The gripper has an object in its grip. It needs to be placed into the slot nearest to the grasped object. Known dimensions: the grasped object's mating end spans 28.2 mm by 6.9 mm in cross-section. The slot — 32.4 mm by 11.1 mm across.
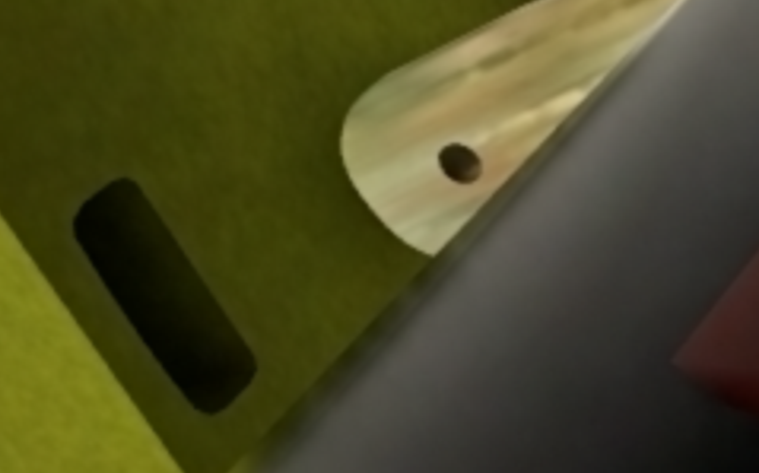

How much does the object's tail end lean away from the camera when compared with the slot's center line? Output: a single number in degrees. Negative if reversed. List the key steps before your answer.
If it were straight, the object would be seen about 45° from end-on
It's seen about 44° from end-on
Its tail end leans 45 - 44 = 1° toward the camera, so its leading end points away from the camera
=> -1
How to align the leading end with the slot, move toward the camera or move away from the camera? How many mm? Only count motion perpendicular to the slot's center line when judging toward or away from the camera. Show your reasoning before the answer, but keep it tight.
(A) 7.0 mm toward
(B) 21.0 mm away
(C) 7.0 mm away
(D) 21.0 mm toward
Leading end at (378, 197), slot at (166, 299)
Gap along the axis ≈ 15.6 mm
Pushed straight in, it lands at (292, 223)
Its miss has a component of 139.9 px away from the camera
Scale that way ≈ 6.66 px/mm
Offset = 139.9 / 6.66 = 21.0 mm
=> D
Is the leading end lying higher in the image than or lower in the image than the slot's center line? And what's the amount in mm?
higher, 4.9 mm
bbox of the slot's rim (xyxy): [74, 181, 256, 411]
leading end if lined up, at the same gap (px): (257, 272)
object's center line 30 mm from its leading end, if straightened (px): (554, 145)
